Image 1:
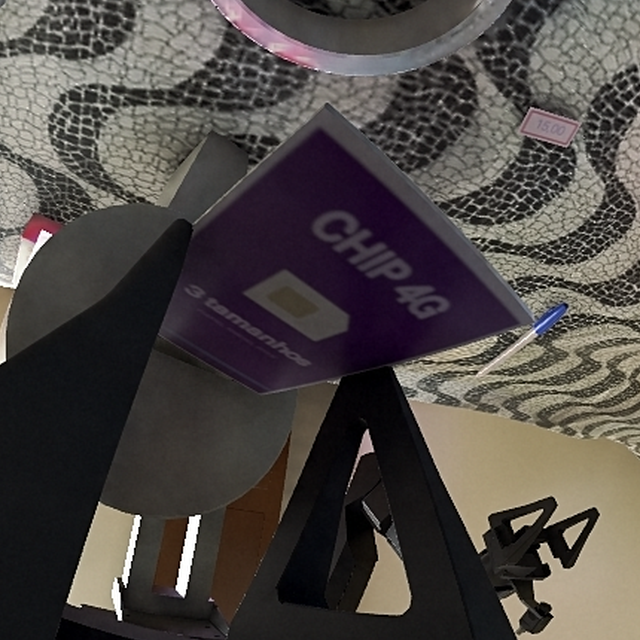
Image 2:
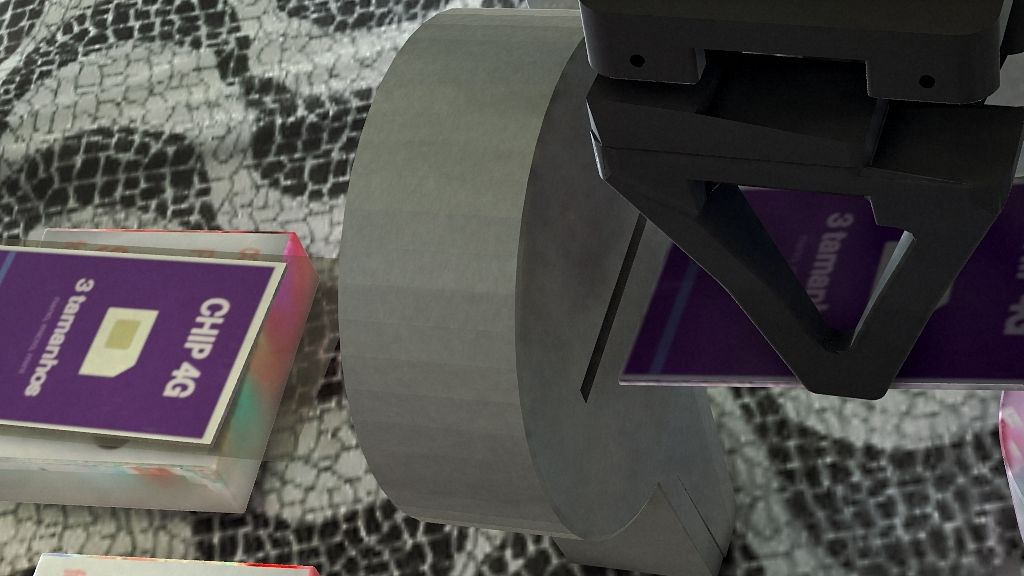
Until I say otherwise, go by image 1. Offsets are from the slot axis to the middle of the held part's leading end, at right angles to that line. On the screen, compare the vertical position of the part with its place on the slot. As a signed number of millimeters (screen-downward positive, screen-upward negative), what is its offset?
+2.2 mm
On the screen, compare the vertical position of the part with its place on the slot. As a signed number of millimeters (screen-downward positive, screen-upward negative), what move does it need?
-2.2 mm
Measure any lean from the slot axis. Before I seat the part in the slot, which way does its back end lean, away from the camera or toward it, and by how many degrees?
Toward the camera, by 4 degrees.
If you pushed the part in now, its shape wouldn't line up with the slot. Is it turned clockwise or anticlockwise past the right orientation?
It's turned clockwise past it.
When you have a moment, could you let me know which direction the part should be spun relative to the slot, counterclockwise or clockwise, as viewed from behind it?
Counterclockwise
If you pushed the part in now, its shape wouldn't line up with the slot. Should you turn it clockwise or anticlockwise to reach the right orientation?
Turn it anticlockwise.
